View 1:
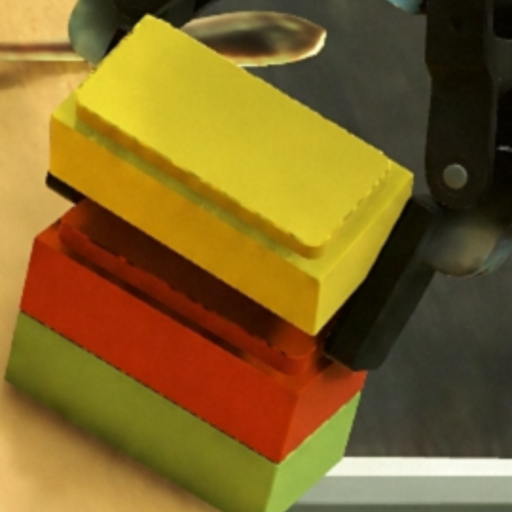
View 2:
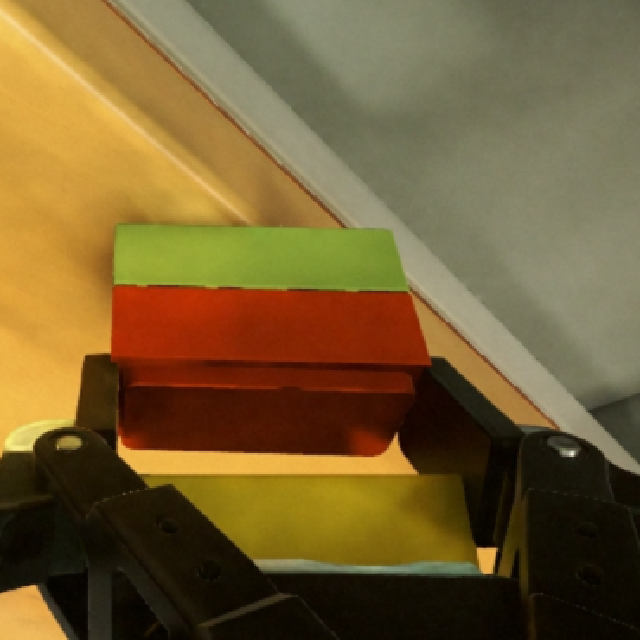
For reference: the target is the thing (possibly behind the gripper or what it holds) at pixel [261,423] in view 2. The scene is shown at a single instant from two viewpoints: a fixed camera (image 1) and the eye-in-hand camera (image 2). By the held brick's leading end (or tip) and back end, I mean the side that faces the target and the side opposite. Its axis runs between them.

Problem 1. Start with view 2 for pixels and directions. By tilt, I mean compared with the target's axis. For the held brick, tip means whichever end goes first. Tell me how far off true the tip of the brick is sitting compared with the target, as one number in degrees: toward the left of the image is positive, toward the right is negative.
-2°

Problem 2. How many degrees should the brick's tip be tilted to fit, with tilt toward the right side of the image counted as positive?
-2°

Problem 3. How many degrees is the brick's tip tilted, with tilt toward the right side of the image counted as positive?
2°

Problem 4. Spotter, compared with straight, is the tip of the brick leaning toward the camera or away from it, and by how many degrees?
Toward the camera, 18°
